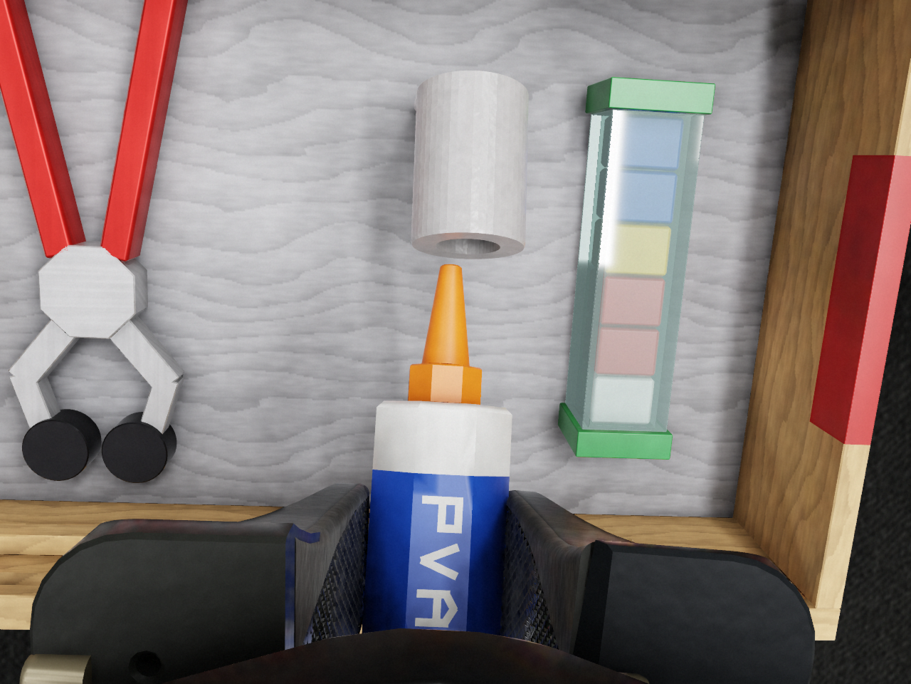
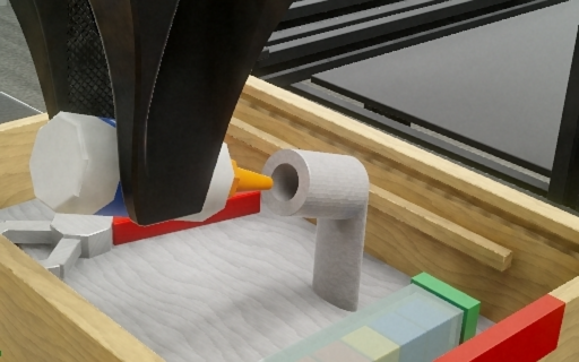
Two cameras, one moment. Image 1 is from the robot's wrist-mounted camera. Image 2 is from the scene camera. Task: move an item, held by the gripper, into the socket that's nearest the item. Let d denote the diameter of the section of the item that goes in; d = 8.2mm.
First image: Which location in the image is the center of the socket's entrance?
(468, 246)
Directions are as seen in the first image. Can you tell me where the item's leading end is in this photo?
(451, 266)
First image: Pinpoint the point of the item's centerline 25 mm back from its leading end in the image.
(443, 400)
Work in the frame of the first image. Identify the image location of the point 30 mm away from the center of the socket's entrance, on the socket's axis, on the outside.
(463, 408)
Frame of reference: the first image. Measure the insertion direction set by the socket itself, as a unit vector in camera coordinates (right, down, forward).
[0.03, -0.99, 0.12]
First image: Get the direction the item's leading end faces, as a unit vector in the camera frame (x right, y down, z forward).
[0.05, -0.99, 0.13]
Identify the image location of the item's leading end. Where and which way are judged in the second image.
(268, 183)
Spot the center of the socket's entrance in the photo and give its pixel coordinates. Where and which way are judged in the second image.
(284, 182)
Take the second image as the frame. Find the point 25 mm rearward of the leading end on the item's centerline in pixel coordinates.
(209, 177)
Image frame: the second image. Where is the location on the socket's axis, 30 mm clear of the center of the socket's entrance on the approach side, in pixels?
(214, 176)
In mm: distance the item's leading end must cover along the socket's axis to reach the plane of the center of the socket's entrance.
3 mm
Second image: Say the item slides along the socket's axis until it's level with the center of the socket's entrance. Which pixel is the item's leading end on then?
(276, 184)
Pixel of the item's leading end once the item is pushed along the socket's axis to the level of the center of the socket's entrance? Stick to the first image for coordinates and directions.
(451, 248)
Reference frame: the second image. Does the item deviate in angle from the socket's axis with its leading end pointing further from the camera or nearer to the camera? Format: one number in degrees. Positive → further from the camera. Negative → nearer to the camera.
-1
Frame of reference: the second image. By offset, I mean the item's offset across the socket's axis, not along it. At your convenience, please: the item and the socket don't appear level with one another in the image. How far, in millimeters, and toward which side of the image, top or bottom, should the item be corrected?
Toward the top, 1 mm
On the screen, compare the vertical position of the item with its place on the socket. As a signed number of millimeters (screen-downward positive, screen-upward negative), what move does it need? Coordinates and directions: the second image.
-1 mm
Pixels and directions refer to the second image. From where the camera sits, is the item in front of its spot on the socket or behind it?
behind
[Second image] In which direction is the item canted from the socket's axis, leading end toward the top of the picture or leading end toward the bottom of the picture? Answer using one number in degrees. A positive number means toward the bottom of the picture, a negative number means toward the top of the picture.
1
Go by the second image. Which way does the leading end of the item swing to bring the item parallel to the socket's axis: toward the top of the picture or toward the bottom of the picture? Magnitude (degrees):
1 deg up
